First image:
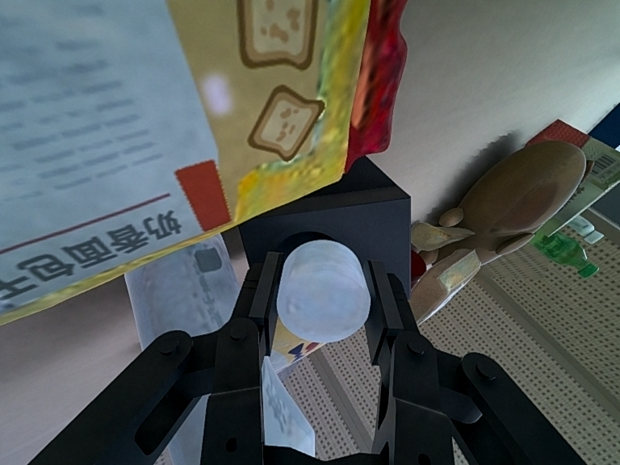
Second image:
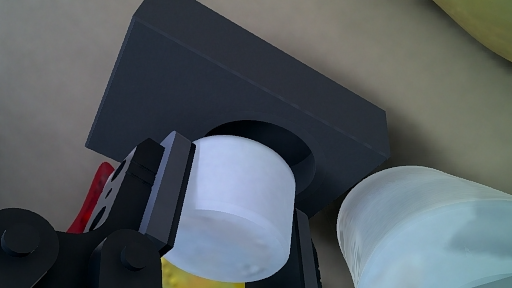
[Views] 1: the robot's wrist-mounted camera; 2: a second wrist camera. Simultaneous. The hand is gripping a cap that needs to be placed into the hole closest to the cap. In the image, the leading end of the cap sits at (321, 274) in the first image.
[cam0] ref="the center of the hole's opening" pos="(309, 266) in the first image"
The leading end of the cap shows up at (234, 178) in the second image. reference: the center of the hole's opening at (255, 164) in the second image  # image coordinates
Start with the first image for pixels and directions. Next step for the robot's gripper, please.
Move the cap 0.6 cm left and 0.1 cm farther from the camera. Then slide it straight in.
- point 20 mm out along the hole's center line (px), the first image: (309, 289)
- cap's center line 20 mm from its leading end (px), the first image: (323, 300)
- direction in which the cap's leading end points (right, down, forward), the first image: [0.01, -0.40, 0.92]
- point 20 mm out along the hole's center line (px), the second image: (245, 215)
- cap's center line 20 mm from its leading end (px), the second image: (220, 234)
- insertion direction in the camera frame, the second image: [0.14, -0.70, 0.70]
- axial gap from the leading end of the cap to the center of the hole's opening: 0.9 cm
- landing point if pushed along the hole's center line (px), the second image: (239, 157)
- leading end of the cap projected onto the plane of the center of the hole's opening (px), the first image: (321, 265)
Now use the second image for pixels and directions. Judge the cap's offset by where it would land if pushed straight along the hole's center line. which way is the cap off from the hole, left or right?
left
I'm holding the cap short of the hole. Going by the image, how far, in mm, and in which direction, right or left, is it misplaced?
6 mm, left
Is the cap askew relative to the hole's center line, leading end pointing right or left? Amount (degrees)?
0°
